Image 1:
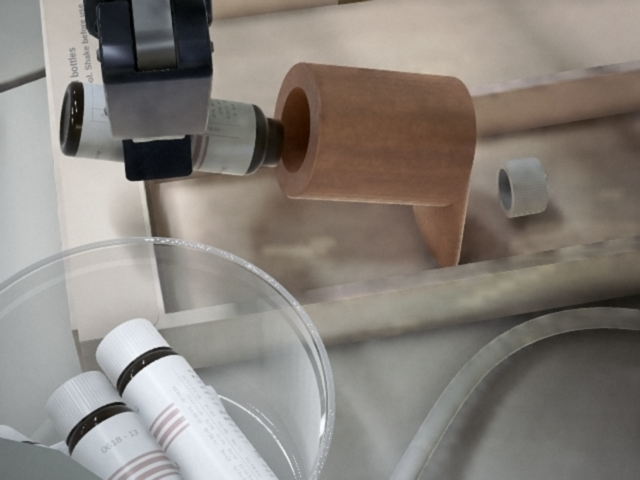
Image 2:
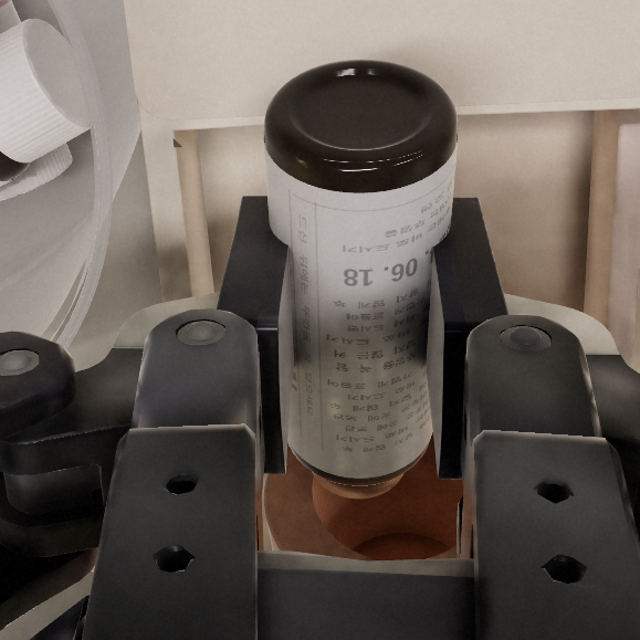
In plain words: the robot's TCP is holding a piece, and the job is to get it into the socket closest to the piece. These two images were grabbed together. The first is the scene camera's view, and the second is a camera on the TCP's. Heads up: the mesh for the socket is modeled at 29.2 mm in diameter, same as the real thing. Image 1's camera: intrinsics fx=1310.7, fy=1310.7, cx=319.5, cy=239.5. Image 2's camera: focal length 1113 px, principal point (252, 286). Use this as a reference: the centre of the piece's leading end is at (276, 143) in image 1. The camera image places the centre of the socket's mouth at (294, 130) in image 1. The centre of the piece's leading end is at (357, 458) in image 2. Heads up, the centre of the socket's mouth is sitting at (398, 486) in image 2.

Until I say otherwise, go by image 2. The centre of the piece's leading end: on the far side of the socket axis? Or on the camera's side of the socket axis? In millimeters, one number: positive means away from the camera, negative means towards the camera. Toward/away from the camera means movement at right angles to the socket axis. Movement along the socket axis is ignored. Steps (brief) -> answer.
Image 2: leading end at (357, 458), socket at (398, 486)
Image 1: leading end at (276, 143), socket at (294, 130)
Let g be the gap along the axis, d the offset away from image 2's camera, and s the offset to the right in image 2
s ≈ -6.5 mm
In image 2 it looks 4.7 mm out along the axis: 0.59 g + 0.81 d + 0.02 s = 4.7
In image 1 it looks 5.7 mm out along the axis: 0.94 g + 0.23 d + 0.26 s = 5.7
Solving: g = 7.8 mm, d = 0.3 mm
Final answer: 0.3
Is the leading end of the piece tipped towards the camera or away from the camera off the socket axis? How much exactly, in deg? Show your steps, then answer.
If it were straight, the piece would be seen about 38° from end-on
It's seen about 37° from end-on
Its rear end leans 38 - 37 = 1° towards the camera, so its leading end points away from the camera
Final answer: away, 1°
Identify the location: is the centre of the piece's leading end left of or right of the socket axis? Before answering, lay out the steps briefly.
Leading end at (357, 458), socket at (398, 486)
Gap along the axis ≈ 7.8 mm
Pushed straight in, it lands at (359, 486)
Its miss has a component of 38.5 px left
Scale that way ≈ 5.94 px/mm
Offset = 38.5 / 5.94 = 6.5 mm
Final answer: left
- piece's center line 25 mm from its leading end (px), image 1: (203, 134)
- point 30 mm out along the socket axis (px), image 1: (209, 123)
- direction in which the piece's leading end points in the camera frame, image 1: [0.94, 0.09, 0.34]
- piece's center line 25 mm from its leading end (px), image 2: (358, 356)
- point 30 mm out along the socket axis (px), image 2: (393, 367)
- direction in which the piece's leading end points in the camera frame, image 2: [0.06, 0.72, 0.69]
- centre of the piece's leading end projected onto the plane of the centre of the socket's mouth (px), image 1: (298, 144)
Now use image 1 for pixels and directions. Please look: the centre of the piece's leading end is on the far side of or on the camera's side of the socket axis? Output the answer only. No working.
camera's side
